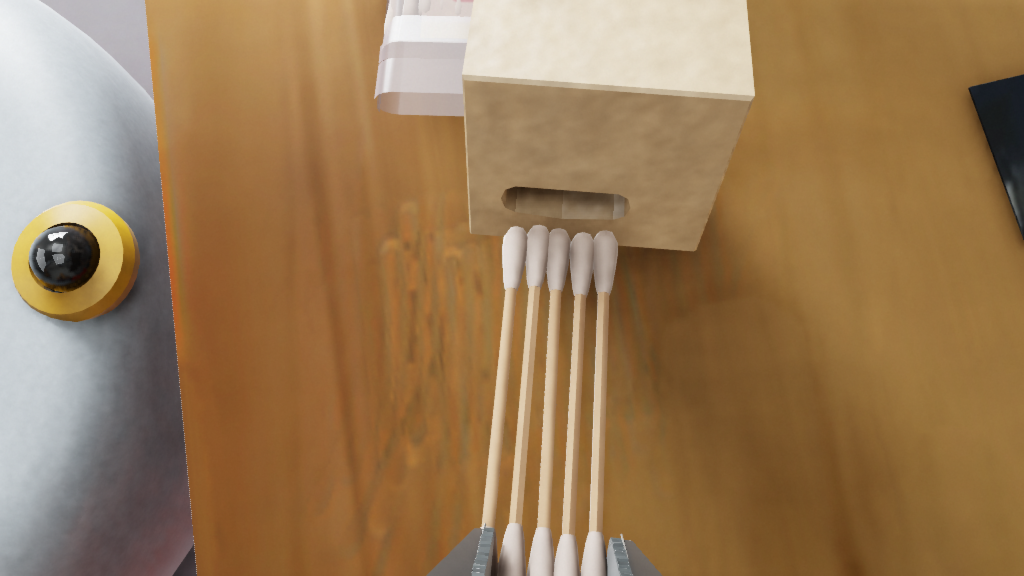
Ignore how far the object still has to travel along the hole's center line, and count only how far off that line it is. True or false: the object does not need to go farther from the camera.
False
